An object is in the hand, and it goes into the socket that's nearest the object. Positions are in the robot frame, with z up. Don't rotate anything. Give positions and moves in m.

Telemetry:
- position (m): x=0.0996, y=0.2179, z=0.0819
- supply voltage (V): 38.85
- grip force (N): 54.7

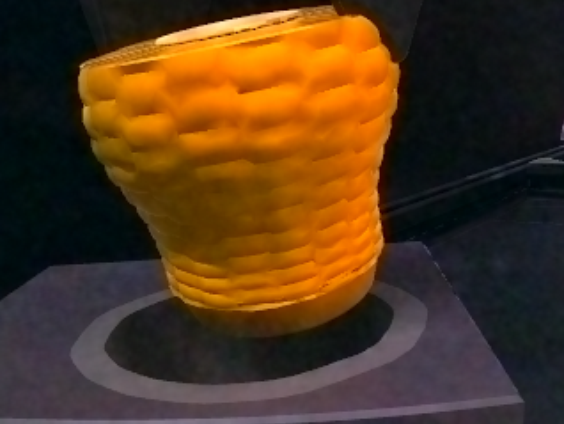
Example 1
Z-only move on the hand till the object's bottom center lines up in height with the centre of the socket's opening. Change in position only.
x=0.0000, y=0.0000, z=-0.0026
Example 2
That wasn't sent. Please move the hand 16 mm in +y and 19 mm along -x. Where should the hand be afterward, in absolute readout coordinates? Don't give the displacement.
x=0.0806, y=0.2339, z=0.0819
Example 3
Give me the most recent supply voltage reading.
38.85 V
